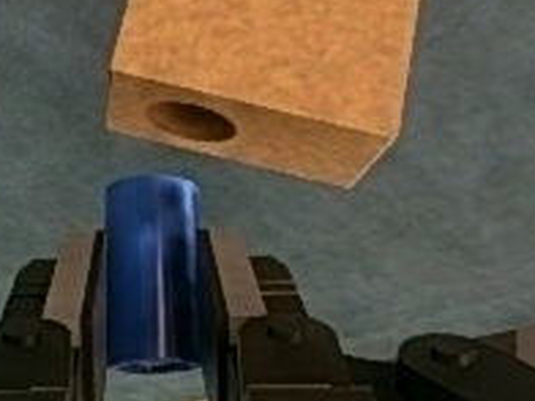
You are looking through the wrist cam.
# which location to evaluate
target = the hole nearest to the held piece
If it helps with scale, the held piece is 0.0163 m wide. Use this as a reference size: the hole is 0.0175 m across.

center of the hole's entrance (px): (189, 122)
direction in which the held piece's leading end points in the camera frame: [-0.02, -0.93, 0.36]
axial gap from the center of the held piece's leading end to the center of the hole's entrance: 16.2 mm
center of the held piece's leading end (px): (150, 189)
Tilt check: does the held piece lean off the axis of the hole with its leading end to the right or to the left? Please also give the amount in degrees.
15° left
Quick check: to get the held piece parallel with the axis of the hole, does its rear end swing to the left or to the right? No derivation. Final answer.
left
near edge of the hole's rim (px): (194, 104)
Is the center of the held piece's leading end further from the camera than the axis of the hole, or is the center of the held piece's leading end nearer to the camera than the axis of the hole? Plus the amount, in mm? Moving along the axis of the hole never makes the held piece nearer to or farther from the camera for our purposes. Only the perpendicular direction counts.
5.8 mm nearer
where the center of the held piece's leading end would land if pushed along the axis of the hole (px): (171, 105)
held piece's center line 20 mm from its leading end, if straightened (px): (122, 301)
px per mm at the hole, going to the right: 5.4
